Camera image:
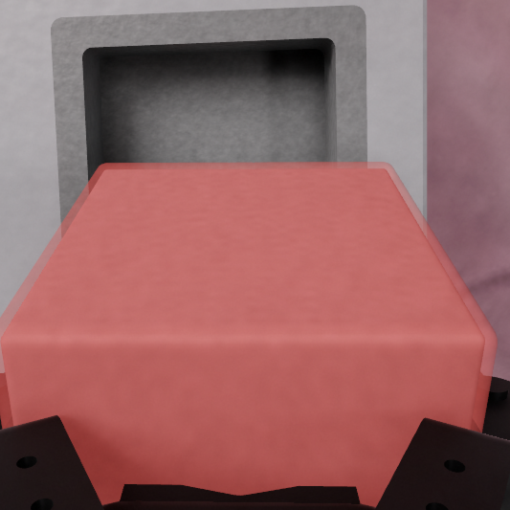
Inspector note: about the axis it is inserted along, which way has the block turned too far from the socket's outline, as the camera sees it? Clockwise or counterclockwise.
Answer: clockwise

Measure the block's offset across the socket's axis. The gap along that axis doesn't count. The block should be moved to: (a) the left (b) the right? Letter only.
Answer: a

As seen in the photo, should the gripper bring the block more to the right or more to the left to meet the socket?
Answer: It should bring it more to the left.

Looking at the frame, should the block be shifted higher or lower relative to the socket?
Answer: Higher

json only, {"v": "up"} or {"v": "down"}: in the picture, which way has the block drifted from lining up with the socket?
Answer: {"v": "down"}

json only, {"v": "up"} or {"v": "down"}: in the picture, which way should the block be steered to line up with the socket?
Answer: {"v": "up"}

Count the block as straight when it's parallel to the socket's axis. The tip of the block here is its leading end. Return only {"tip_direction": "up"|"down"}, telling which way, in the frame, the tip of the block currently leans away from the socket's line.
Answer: {"tip_direction": "up"}

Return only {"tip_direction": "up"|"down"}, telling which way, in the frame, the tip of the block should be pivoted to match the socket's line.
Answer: {"tip_direction": "down"}

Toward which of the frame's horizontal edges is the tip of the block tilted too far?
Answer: Toward the top edge
